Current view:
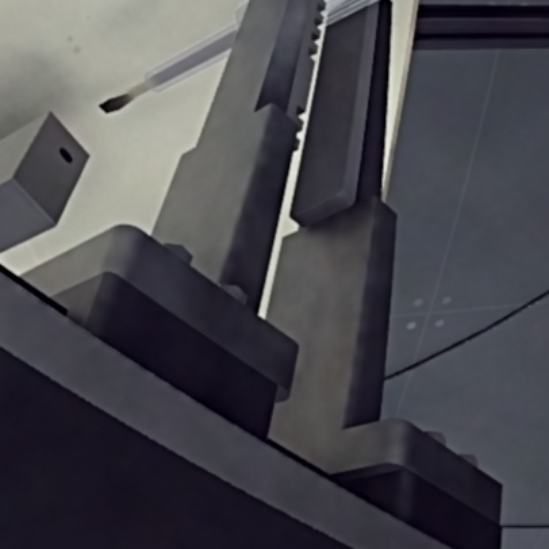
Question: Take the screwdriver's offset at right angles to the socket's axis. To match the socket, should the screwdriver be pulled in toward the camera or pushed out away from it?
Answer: Pulled in
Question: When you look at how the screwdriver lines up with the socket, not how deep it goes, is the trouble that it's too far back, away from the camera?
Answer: Yes
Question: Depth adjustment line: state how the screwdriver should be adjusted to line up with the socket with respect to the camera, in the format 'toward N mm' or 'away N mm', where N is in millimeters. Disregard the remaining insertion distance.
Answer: toward 2.7 mm
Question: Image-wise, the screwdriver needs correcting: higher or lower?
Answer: Lower
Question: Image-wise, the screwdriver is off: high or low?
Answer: High
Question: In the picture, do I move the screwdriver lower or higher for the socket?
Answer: Move it lower in the picture.
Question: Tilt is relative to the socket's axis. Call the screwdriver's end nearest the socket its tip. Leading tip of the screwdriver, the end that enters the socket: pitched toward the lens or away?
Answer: Away
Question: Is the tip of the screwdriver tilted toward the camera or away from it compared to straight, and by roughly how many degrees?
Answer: Away from the camera, 19°
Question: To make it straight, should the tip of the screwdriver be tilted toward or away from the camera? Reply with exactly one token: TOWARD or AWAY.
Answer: TOWARD
